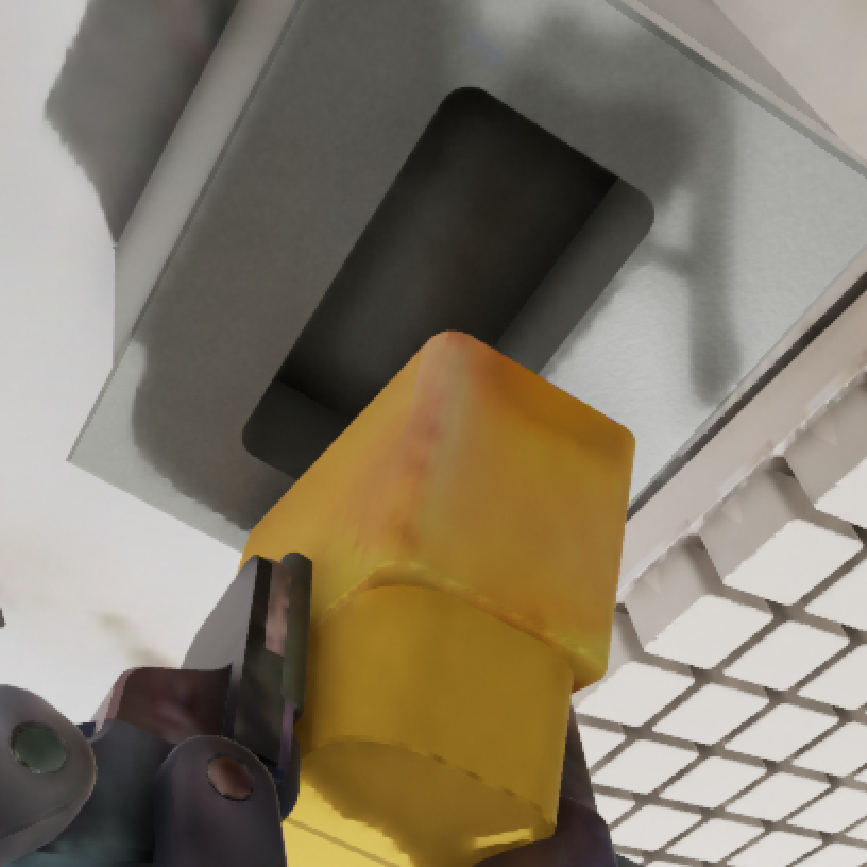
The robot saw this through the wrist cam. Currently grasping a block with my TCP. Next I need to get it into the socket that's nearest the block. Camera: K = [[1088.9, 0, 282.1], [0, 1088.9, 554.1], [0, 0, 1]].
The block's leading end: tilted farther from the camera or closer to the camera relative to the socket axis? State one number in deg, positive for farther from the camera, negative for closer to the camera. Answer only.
-20

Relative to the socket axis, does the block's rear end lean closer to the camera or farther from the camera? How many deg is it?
Farther, 20°

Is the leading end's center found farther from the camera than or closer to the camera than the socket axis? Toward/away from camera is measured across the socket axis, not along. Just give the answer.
Farther

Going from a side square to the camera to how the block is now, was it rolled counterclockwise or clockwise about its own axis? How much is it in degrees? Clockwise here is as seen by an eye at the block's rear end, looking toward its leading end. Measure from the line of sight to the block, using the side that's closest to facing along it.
Clockwise, 24°

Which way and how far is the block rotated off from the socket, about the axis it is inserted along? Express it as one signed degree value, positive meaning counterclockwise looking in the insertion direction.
-2°

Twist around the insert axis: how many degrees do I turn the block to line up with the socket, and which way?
2°, counterclockwise

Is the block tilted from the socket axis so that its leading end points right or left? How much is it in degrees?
Right, 9°

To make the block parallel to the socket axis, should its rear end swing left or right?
Right

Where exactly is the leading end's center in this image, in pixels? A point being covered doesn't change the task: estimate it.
(419, 495)

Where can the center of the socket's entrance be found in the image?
(430, 337)

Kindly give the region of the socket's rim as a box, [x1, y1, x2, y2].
[232, 73, 667, 540]

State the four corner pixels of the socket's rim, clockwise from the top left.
(458, 73), (667, 208), (408, 540), (232, 444)

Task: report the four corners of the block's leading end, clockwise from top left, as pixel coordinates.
(446, 319), (649, 438), (399, 618), (242, 538)

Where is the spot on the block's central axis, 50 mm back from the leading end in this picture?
(348, 793)

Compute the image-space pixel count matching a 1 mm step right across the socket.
6.6

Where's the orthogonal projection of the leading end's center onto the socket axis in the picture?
(429, 372)

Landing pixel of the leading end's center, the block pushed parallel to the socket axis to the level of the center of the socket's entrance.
(420, 455)
